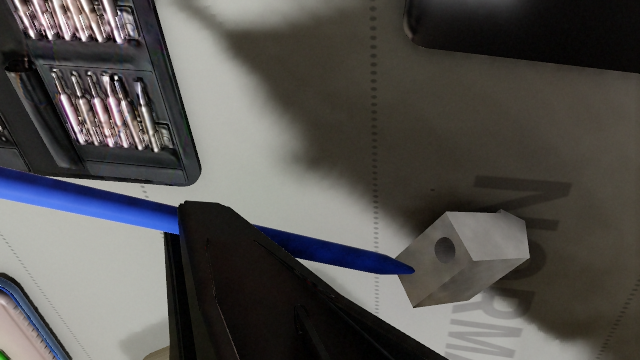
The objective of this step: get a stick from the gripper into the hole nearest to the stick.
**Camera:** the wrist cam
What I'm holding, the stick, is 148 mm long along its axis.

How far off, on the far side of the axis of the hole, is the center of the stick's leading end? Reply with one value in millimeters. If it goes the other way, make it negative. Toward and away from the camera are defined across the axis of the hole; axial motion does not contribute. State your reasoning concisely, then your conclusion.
Leading end at (413, 271), hole at (444, 250)
Gap along the axis ≈ 8.2 mm
Pushed straight in, it lands at (431, 269)
Its miss has a component of 15.1 px farther from the camera
Scale that way ≈ 2.48 px/mm
Offset = 15.1 / 2.48 = 6.1 mm
So: 6.1
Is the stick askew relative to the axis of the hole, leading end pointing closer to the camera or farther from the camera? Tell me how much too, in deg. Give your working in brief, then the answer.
If it were straight, the stick would be seen about 43° from end-on
It's seen about 48° from end-on
Its tail end leans 48 - 43 = 5° farther from the camera, so its leading end points closer to the camera
So: Closer, 5 degrees
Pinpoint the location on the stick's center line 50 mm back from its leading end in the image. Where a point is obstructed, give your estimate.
(270, 240)
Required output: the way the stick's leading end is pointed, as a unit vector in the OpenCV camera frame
[0.84, 0.25, 0.48]
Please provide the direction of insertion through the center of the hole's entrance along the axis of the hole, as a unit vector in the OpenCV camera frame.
[0.80, 0.06, 0.60]
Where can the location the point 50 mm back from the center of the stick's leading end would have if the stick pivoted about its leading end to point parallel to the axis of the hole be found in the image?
(276, 281)
